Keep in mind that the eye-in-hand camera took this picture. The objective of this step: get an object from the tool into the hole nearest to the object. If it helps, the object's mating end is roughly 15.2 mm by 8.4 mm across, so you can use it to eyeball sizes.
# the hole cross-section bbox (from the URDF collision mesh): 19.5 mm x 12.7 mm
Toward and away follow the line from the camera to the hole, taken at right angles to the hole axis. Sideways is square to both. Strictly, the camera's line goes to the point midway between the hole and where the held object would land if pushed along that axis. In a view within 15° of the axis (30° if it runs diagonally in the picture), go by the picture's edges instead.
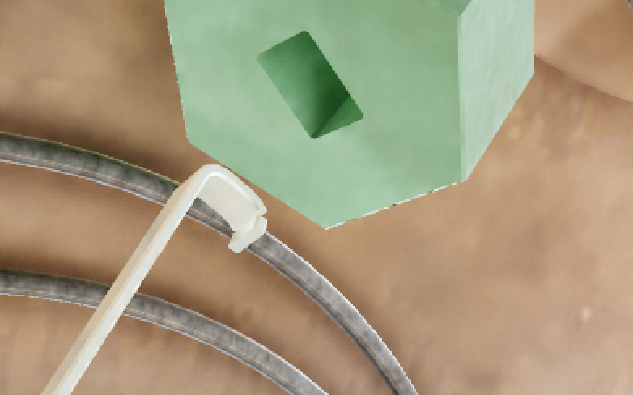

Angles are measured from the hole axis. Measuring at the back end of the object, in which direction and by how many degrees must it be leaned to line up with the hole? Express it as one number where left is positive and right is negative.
+6°

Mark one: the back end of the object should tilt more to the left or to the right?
left

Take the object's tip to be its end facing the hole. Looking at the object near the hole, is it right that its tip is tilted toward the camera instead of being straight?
Yes

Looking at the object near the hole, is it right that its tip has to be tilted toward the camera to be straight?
No

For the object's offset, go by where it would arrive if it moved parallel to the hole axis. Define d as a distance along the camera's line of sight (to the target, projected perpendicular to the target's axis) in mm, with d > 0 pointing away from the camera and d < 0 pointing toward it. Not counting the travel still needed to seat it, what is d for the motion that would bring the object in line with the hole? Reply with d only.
-2.0

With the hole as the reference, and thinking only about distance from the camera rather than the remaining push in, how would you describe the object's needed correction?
Closer to the camera

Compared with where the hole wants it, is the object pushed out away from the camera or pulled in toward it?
Pushed out

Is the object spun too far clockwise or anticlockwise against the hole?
anticlockwise

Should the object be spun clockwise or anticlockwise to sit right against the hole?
clockwise

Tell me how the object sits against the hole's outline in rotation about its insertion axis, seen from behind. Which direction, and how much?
Counterclockwise, 13 degrees
